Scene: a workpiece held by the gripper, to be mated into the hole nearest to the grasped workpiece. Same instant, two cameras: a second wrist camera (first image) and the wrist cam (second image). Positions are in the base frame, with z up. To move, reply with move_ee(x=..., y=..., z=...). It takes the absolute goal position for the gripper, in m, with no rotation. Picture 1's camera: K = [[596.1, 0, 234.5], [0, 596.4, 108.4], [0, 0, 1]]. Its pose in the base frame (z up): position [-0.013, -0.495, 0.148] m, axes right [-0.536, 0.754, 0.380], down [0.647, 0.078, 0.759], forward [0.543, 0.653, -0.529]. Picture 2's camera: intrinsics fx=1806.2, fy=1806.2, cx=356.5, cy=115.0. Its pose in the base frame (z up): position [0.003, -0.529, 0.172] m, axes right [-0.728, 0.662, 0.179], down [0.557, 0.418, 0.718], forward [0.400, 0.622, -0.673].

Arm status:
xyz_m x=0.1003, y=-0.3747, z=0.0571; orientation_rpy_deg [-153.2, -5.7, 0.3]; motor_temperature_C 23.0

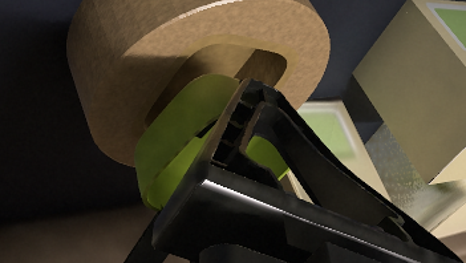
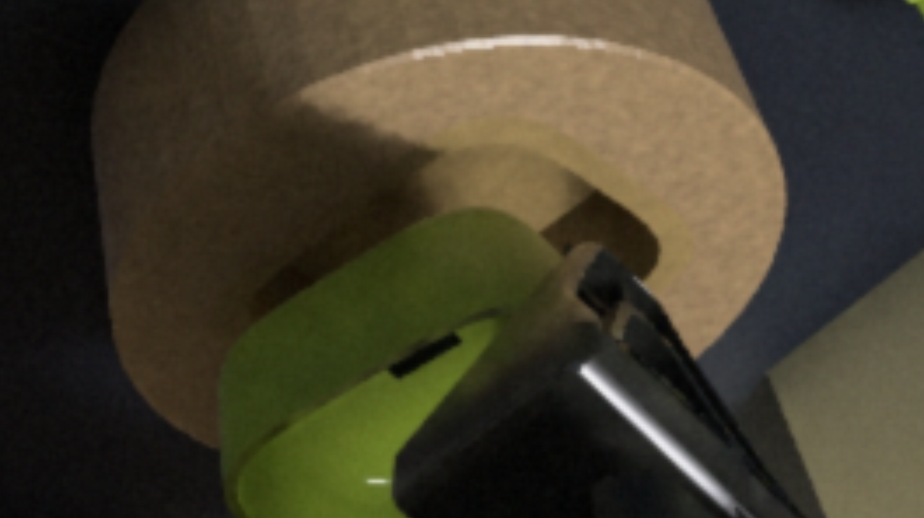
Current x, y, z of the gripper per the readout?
x=0.1003, y=-0.3747, z=0.0571
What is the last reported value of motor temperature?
23.0 C
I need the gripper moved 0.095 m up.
move_ee(x=0.1003, y=-0.3747, z=0.1521)
